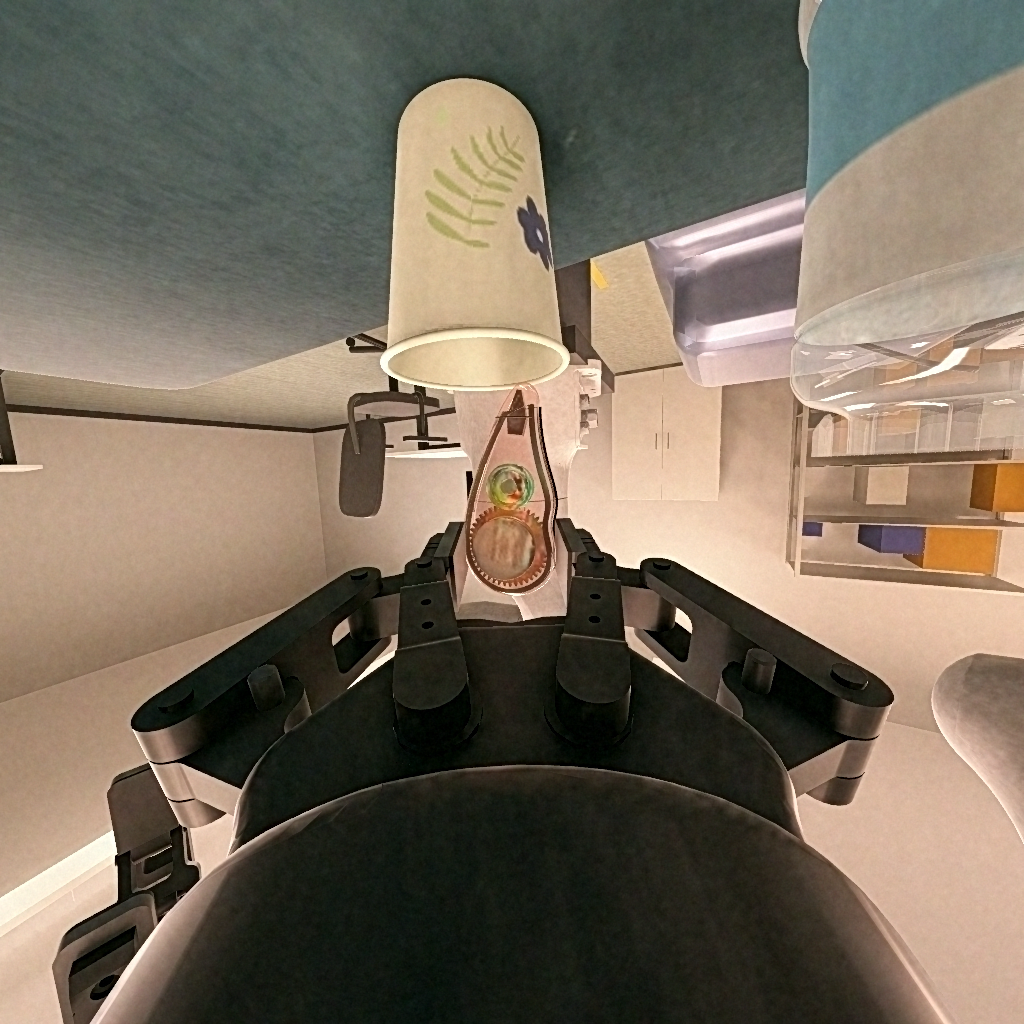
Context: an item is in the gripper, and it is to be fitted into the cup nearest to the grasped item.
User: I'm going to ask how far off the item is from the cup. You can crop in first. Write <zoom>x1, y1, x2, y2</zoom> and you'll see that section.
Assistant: <zoom>300, 140, 740, 580</zoom>
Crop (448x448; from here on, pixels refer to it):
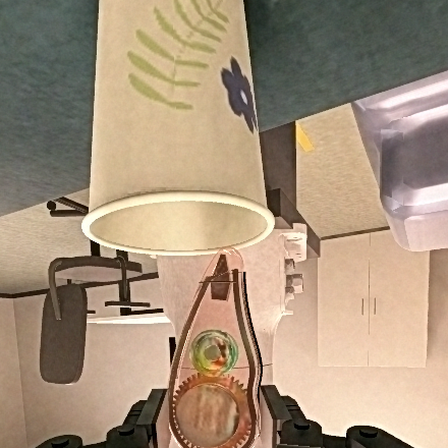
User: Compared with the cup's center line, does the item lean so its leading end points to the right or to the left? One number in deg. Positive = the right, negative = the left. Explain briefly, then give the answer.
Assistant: Leading end at [230, 248]
50 mm back along its center line: [221, 371]
If it were straight, that would be at [233, 372]
The difference has a component of 12.2 px to the left
At about 2.38 px/mm, that's 12.2 / 2.38 = 5.1 mm
Its back end leans asin(5.1 / 50) = 6° that way, so its leading end points to the right
Answer: 6
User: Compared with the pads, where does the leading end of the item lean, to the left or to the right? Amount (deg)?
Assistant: 6° right
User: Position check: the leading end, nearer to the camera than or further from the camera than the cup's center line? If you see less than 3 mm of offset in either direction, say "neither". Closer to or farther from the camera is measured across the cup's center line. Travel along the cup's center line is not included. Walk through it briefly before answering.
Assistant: Leading end at [230, 248], cup at [183, 234]
Gap along the axis ≈ 6.3 mm
Pushed straight in, it lands at [229, 232]
Its miss has a component of 0.4 px nearer to the camera
Scale that way ≈ 0.69 px/mm
Offset = 0.4 / 0.69 = 0.6 mm
Answer: neither
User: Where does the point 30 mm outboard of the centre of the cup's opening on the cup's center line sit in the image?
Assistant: [187, 310]
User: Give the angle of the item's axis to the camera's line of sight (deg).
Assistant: 78
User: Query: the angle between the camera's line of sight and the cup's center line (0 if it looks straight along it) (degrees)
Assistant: 75
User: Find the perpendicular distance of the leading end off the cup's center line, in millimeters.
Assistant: 18.5
